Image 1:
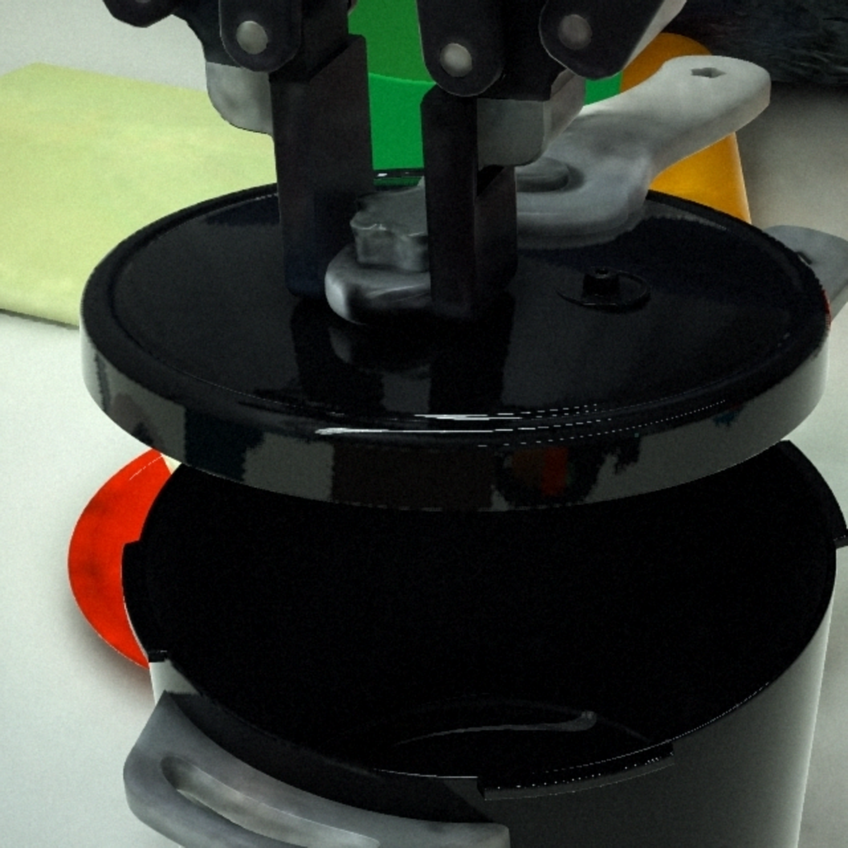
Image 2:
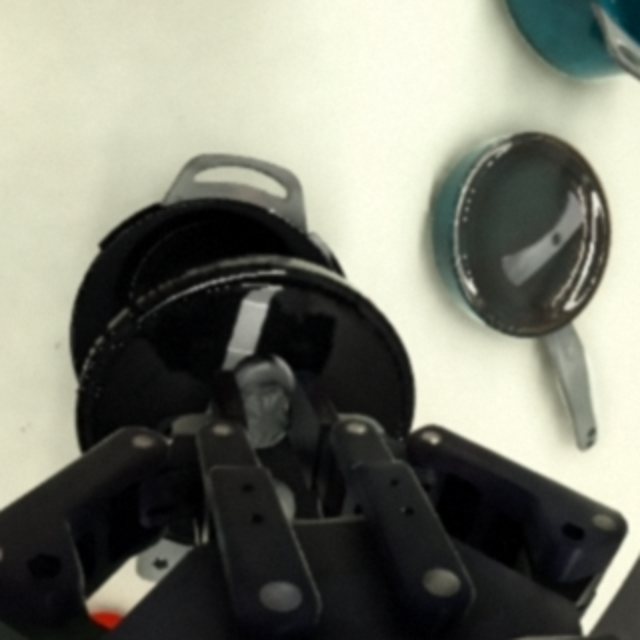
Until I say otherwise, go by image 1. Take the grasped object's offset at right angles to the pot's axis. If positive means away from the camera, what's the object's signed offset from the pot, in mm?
+25.3 mm

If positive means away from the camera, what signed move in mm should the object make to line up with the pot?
-25.3 mm

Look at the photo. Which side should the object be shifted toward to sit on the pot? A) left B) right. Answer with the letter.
B

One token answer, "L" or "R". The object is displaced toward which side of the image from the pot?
L

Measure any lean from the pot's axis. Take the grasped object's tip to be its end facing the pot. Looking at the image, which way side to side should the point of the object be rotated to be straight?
Right

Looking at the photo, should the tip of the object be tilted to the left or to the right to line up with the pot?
To the right.

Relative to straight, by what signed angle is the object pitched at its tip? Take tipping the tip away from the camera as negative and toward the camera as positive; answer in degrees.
+10°

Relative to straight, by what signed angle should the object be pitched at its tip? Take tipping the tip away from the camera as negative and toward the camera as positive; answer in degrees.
-10°

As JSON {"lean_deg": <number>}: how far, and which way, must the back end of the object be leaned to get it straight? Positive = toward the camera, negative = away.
{"lean_deg": 10}
